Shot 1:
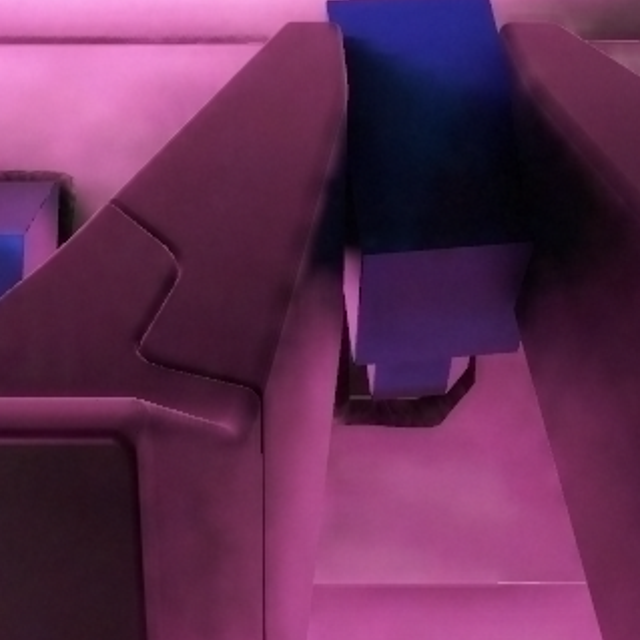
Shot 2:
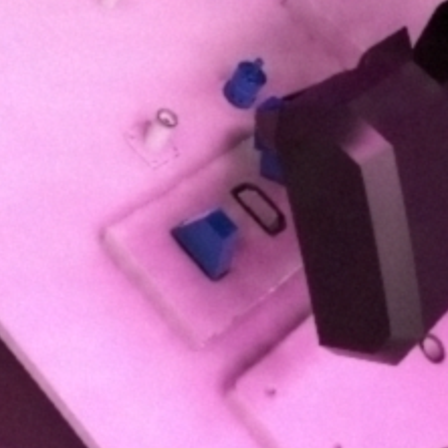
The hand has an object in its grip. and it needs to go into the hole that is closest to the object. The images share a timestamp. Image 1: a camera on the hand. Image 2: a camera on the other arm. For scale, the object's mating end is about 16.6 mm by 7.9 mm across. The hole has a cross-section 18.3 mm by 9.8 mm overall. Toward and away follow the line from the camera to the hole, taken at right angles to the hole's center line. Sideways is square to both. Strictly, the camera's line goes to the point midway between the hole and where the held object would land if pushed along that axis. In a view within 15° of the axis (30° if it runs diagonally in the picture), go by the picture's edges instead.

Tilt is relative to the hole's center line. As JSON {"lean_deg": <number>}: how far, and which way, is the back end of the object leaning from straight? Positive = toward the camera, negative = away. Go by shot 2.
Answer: {"lean_deg": -5}
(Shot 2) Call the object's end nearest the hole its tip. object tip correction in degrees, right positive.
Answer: -26
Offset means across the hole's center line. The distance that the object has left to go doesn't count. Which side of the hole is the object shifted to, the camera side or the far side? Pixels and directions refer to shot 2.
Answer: The camera side, 1 mm.
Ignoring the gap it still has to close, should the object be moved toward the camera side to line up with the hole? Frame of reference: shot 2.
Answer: No
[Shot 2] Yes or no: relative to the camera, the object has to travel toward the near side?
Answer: No
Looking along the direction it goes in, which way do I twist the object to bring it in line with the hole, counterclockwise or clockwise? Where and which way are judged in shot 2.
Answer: Twist it 5° clockwise.
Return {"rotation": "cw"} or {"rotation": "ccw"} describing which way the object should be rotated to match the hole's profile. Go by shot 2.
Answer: {"rotation": "cw"}
